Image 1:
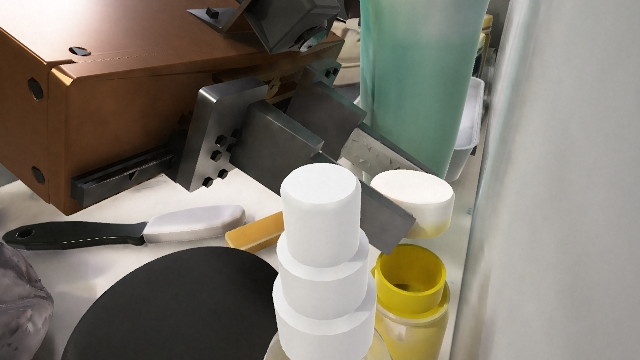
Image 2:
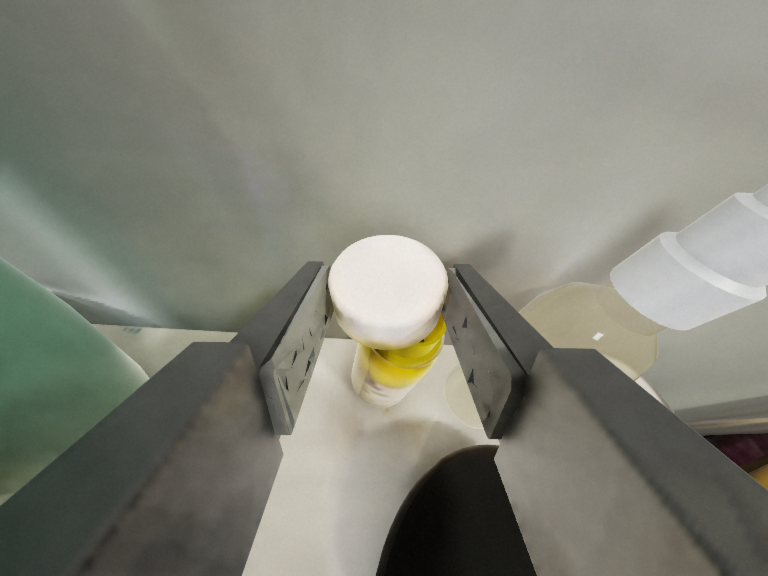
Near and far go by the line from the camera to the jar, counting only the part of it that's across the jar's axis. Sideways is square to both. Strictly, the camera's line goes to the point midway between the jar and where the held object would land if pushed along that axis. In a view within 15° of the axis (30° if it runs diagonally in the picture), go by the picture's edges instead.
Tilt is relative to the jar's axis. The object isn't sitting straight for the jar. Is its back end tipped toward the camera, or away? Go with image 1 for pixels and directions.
Away
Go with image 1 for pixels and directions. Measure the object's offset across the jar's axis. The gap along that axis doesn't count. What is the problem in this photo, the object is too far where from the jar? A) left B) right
A
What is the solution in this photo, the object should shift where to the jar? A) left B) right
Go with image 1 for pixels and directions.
B
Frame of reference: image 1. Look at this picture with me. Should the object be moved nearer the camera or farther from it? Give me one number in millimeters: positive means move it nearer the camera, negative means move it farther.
+13.0 mm
